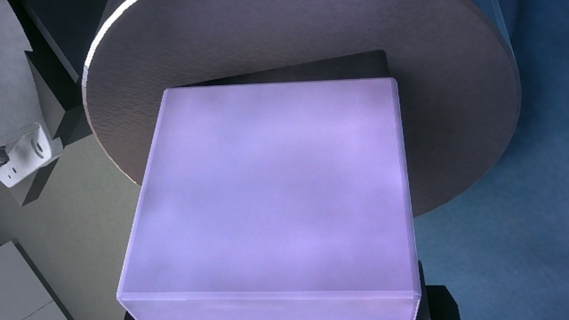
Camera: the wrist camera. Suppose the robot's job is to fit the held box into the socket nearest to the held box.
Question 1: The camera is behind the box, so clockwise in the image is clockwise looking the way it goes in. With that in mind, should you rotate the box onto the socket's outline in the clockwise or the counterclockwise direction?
Rotate it in the counterclockwise direction.
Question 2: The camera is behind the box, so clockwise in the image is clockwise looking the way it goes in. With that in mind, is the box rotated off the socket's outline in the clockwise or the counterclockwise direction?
It's rotated off in the clockwise direction.
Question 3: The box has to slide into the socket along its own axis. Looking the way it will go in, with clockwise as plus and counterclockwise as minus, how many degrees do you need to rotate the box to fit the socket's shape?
-10°
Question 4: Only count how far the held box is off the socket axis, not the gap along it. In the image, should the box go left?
No
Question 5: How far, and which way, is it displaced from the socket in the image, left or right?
2 mm left
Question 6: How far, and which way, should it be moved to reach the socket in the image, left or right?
2 mm right
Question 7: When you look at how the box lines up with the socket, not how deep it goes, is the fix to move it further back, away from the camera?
Yes
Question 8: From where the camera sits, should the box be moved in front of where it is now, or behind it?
behind
